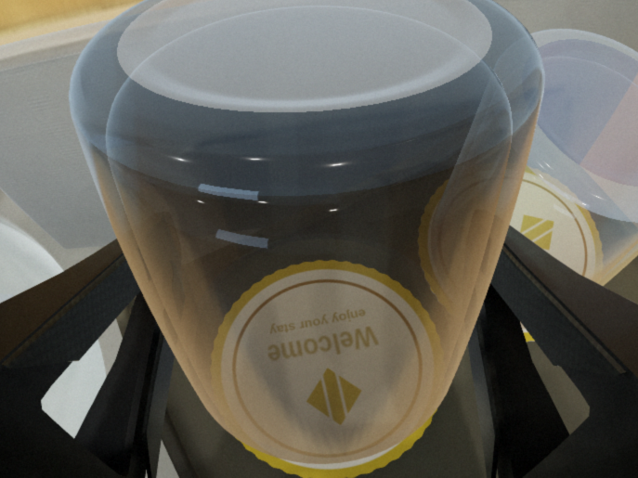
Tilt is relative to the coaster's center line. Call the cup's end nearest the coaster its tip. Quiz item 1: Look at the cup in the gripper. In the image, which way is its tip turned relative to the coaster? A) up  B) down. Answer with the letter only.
B
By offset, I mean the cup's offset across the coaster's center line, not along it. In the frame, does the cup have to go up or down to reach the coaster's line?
It has to go down in the frame.
